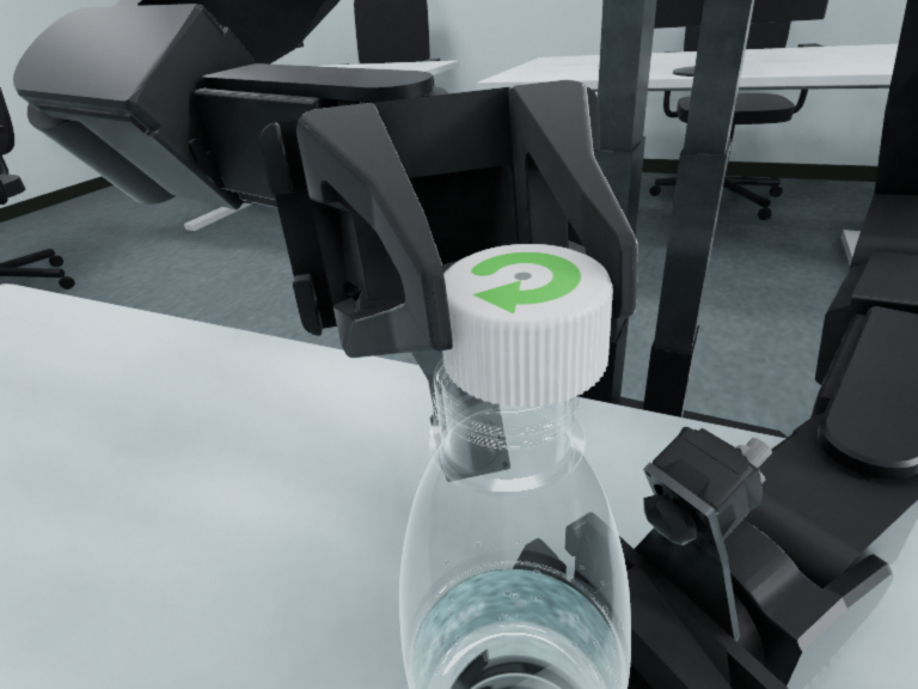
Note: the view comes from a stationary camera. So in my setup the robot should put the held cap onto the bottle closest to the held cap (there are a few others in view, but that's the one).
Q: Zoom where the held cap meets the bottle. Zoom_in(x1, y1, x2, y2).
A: zoom_in(350, 200, 660, 510)
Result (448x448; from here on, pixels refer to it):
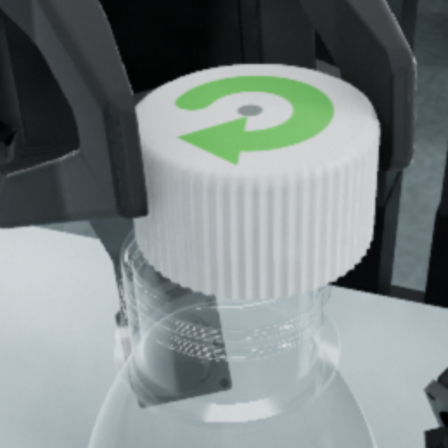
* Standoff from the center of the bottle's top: 2.0 mm
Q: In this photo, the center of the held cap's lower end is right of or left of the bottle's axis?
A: Right
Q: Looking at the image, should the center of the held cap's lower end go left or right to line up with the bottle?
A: Left
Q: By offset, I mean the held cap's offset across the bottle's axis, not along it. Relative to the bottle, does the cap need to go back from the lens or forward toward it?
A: Forward toward the lens, 2.1 mm.
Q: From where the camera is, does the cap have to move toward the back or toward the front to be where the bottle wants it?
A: front
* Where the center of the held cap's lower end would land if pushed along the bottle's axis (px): (252, 236)
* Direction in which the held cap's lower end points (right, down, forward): [0.08, 0.83, 0.55]
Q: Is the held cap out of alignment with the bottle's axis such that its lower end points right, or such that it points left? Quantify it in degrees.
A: 0 degrees
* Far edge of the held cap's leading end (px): (249, 163)
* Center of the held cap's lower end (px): (252, 223)
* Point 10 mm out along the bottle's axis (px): (219, 181)
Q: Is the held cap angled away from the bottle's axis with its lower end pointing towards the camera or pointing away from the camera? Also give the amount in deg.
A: Away, 1 degree
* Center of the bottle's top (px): (221, 245)
